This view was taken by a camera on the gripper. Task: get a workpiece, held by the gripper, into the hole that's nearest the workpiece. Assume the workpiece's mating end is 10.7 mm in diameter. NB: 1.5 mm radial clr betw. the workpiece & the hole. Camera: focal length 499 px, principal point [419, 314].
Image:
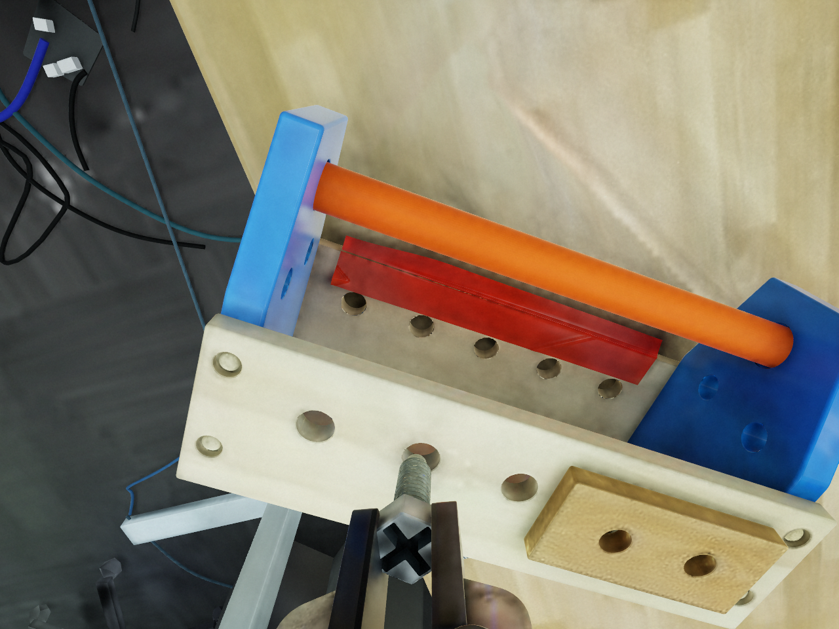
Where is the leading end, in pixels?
[416, 463]

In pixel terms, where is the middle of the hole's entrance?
[421, 458]

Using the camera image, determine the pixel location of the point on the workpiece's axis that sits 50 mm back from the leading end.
[407, 546]

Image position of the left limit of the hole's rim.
[402, 457]

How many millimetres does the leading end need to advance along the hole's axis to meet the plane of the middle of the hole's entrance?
8 mm

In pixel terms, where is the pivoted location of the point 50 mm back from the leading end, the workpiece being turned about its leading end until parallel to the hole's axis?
[411, 594]

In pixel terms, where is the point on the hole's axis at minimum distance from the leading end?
[420, 473]

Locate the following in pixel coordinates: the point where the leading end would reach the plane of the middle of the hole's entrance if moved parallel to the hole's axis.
[416, 448]

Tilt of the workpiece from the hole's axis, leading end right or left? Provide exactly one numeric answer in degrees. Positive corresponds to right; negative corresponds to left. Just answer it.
2

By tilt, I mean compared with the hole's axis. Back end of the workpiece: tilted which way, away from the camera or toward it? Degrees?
Toward the camera, 17°

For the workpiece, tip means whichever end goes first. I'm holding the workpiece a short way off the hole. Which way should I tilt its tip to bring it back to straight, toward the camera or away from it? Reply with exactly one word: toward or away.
toward

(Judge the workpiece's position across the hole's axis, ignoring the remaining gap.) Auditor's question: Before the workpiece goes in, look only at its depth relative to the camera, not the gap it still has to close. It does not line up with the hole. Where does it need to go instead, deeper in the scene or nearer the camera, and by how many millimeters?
Deeper in the scene, 4 mm

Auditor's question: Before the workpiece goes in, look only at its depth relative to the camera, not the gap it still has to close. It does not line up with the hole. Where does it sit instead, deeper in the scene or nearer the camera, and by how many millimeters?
Nearer the camera, 4 mm
